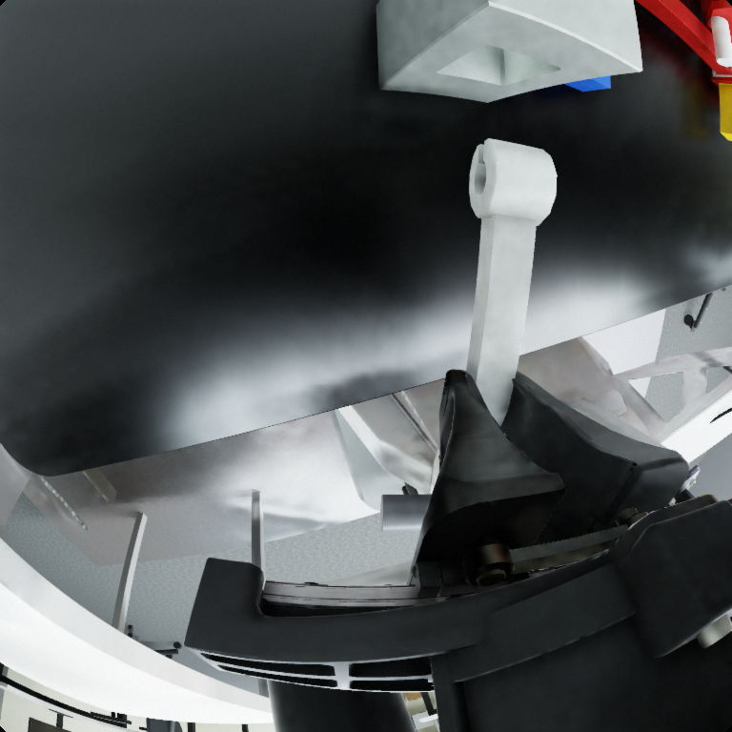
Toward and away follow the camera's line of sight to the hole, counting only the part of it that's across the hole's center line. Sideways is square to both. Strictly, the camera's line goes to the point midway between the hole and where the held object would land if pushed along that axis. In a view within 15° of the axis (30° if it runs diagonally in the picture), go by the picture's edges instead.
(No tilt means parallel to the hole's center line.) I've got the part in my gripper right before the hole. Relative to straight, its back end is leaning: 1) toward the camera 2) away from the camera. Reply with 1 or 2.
1
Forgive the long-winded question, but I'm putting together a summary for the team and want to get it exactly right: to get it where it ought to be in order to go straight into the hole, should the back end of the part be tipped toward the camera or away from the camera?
Away
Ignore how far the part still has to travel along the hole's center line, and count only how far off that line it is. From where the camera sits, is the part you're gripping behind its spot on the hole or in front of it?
Behind
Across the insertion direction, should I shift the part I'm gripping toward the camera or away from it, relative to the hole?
I should shift it toward the camera.
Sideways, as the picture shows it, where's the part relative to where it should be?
Too far right
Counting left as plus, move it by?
4.2 mm
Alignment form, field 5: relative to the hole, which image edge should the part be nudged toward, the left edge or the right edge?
Left edge
